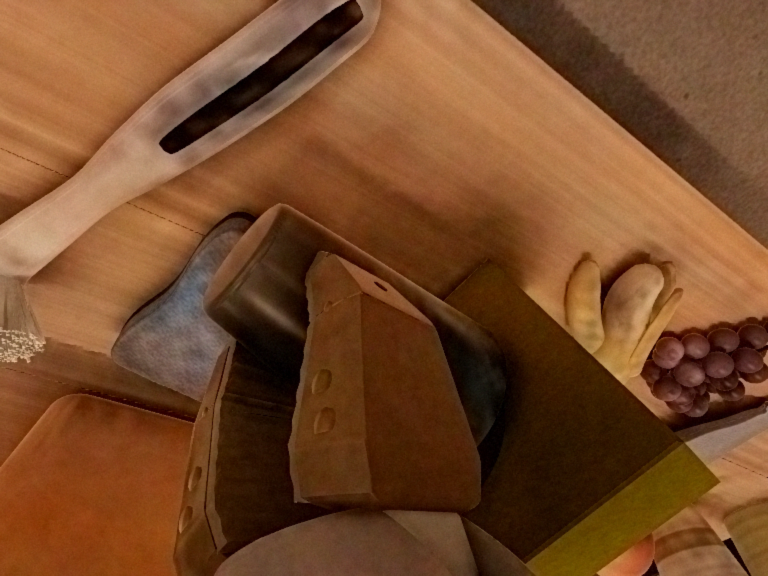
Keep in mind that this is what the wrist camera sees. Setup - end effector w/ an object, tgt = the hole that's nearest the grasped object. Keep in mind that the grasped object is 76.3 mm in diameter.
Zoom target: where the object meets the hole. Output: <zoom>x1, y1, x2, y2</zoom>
<zoom>150, 126, 600, 576</zoom>
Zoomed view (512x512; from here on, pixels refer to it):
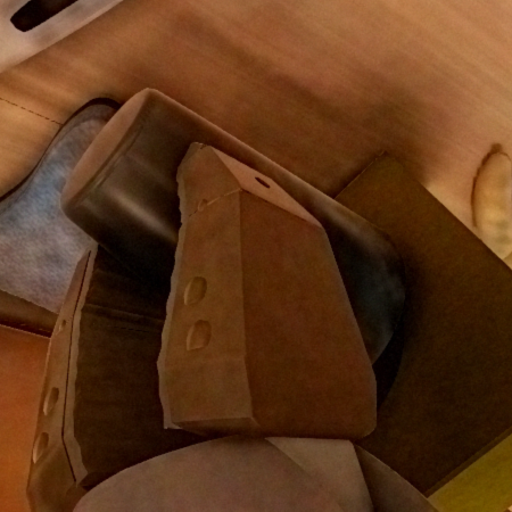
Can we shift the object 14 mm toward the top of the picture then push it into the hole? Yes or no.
No. That move goes the wrong way. Swing the object's rear end 5° nearer to the camera, pivoting on its leading end. Shift the object 14 mm toward the bottom of the picture. Then push it straight in.
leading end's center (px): [327, 304]
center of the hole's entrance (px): [321, 343]
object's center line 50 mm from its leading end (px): [235, 241]
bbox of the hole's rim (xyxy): [253, 259, 403, 447]
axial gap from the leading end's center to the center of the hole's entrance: 8 mm
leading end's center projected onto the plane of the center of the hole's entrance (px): [339, 313]
